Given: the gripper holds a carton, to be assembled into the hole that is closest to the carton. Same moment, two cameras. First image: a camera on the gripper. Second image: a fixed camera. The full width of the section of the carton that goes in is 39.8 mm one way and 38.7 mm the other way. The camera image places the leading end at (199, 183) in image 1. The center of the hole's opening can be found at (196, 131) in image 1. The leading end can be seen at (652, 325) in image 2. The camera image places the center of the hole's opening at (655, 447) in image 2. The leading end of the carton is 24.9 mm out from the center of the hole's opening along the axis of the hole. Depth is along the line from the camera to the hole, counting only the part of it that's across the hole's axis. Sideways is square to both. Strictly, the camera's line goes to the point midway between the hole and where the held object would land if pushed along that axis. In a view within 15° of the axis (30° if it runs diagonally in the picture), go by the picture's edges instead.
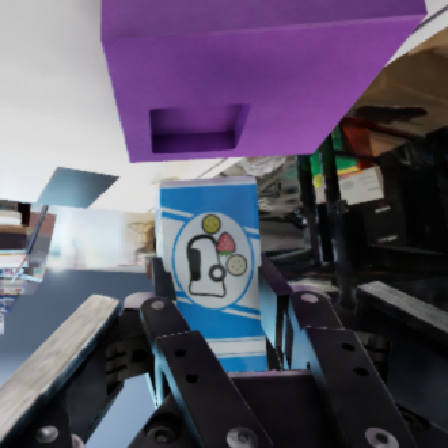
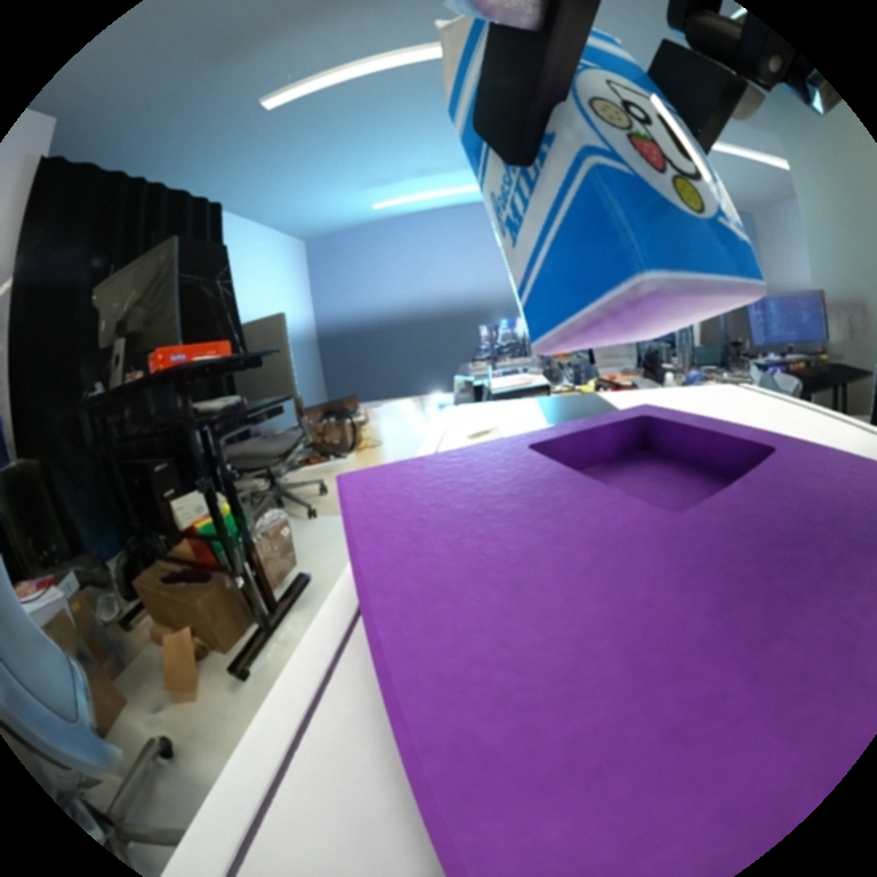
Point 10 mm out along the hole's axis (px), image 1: (197, 151)
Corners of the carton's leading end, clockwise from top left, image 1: (160, 180), (256, 175), (230, 185), (153, 189)
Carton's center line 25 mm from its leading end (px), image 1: (202, 240)
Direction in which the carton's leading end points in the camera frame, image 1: [-0.06, -1.00, -0.01]
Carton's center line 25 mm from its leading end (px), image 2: (611, 214)
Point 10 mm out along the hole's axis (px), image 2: (656, 400)
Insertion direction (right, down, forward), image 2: [0.13, 0.96, 0.26]
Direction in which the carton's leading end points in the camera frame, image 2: [0.23, 0.97, 0.02]
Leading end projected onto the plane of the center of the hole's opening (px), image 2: (654, 447)
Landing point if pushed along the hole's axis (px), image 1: (196, 131)

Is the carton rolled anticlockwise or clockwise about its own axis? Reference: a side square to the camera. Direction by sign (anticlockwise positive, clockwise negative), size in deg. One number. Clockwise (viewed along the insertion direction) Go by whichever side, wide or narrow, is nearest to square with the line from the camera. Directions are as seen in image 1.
-10.9

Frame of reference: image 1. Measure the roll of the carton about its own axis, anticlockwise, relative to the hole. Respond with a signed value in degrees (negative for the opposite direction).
-5.5

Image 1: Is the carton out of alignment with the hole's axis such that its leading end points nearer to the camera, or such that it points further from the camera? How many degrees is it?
15.2 degrees nearer

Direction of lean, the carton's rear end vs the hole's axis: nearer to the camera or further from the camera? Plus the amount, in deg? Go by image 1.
15.2 degrees further

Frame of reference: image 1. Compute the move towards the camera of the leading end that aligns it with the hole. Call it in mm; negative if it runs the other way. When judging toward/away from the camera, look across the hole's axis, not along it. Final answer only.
0.3

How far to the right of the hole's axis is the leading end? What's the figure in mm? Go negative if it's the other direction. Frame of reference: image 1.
-0.1

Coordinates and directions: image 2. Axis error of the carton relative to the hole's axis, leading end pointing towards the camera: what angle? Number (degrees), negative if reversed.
8.3
